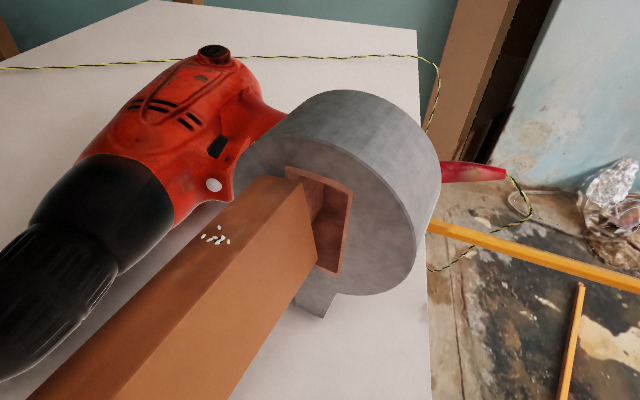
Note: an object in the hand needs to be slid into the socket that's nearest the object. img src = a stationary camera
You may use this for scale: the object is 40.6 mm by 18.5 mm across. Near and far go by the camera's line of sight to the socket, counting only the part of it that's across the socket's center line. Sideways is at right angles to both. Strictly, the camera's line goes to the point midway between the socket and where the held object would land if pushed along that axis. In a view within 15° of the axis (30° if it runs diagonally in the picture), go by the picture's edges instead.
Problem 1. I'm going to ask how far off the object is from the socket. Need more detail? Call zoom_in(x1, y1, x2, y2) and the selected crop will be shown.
zoom_in(70, 50, 420, 400)
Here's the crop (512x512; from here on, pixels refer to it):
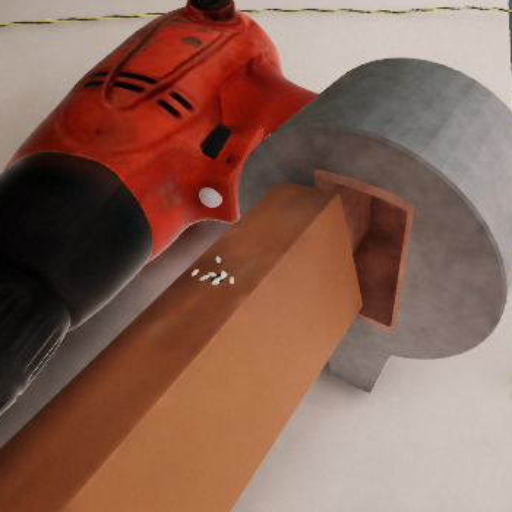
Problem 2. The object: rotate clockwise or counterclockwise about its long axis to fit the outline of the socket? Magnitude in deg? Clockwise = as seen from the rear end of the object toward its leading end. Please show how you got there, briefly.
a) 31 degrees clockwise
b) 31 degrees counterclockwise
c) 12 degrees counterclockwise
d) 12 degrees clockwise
Across its leading end, its midline runs from (293, 240) to (352, 255)
Matched to the socket, that would run from (293, 235) to (353, 260)
So it's rolled about 12° counterclockwise
Final answer: d
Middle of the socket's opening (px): (358, 258)
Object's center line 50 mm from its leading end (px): (196, 404)
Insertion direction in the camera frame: [0.45, -0.58, 0.68]
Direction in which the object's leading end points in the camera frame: [0.45, -0.59, 0.67]
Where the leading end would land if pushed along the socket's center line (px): (326, 243)
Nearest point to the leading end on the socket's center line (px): (354, 263)
